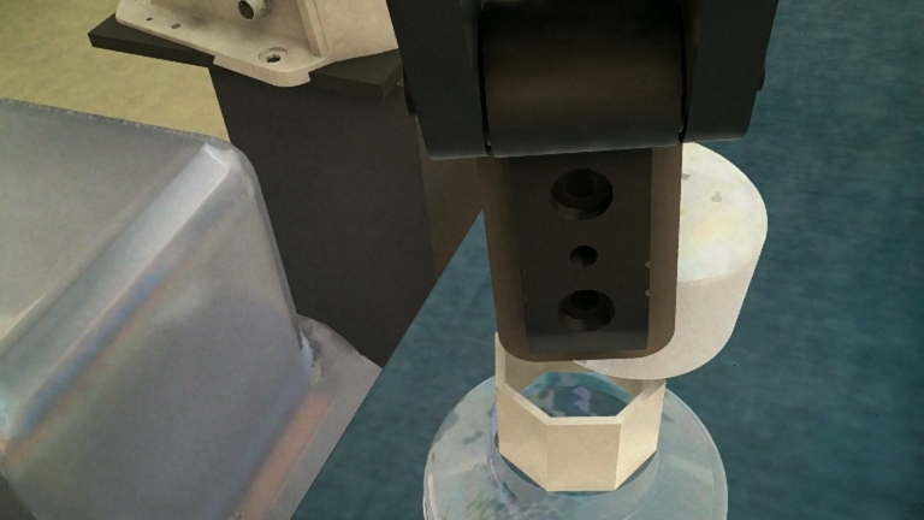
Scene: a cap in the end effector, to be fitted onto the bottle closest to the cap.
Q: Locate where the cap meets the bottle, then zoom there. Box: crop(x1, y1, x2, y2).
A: crop(420, 10, 920, 510)
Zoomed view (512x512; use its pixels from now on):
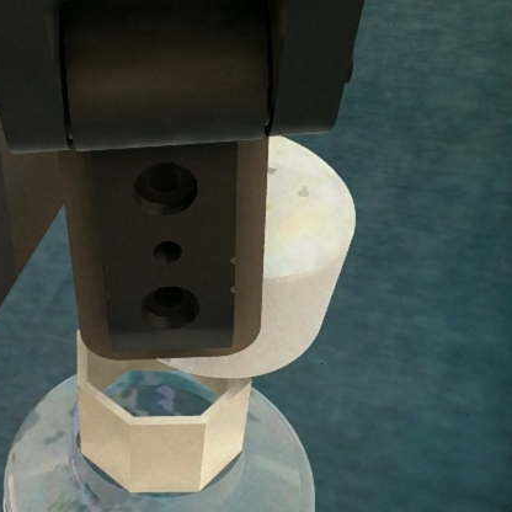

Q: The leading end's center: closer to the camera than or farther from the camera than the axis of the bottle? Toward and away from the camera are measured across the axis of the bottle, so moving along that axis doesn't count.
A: farther

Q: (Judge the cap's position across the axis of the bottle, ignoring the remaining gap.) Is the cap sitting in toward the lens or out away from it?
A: out

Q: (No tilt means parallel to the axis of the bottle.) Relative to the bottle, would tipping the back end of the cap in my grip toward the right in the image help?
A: No

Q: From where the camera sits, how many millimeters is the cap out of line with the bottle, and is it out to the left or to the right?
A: 7.0 mm, to the right

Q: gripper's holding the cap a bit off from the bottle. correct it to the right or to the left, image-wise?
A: to the left
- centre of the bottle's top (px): (161, 355)
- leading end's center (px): (210, 298)
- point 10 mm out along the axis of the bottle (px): (162, 310)
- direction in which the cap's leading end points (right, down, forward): [-0.03, 0.72, 0.69]
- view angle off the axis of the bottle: 41°
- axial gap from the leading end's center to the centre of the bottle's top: 5.0 mm
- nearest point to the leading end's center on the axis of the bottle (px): (162, 333)
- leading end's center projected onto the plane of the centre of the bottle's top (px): (209, 320)
